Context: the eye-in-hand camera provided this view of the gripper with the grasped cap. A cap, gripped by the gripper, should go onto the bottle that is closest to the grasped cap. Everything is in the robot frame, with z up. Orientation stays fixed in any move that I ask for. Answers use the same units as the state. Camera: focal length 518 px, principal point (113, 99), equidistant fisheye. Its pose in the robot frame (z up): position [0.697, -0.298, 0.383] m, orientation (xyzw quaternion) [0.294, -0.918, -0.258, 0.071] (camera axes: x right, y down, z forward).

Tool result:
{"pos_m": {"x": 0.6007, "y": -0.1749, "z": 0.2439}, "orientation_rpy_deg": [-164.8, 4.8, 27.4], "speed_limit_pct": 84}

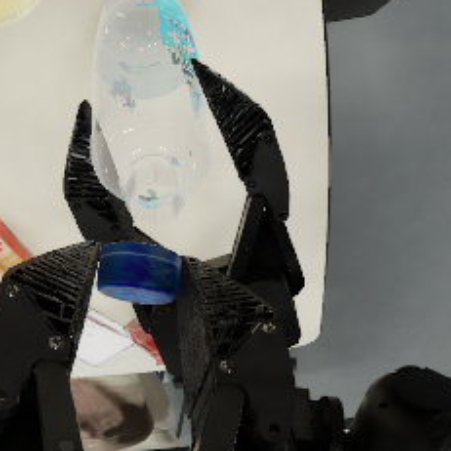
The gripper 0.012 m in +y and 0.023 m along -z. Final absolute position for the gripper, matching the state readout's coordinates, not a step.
{"x": 0.6007, "y": -0.1629, "z": 0.2209}
